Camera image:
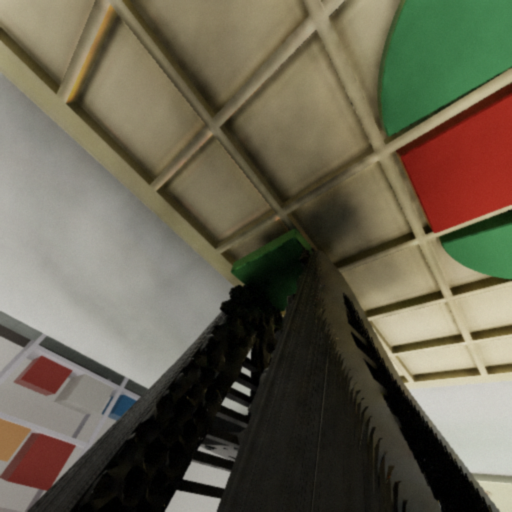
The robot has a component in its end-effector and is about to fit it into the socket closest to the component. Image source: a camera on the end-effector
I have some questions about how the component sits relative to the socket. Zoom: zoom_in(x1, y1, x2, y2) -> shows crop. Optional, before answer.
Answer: zoom_in(130, 120, 380, 370)
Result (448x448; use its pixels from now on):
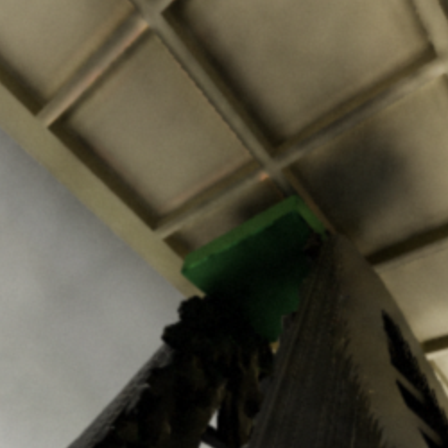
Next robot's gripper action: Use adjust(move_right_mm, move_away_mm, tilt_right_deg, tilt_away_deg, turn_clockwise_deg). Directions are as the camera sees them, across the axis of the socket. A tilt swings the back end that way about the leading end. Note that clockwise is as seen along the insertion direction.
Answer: adjust(-5.4, 2.2, -1, -1, 1)
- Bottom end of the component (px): [278, 270]
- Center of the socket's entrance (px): [252, 257]
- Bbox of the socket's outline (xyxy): [159, 175, 349, 317]
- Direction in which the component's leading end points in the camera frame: [0.16, -0.66, 0.73]
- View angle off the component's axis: 45 deg
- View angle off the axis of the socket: 43 deg
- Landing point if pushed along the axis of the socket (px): [281, 253]
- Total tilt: 2 deg
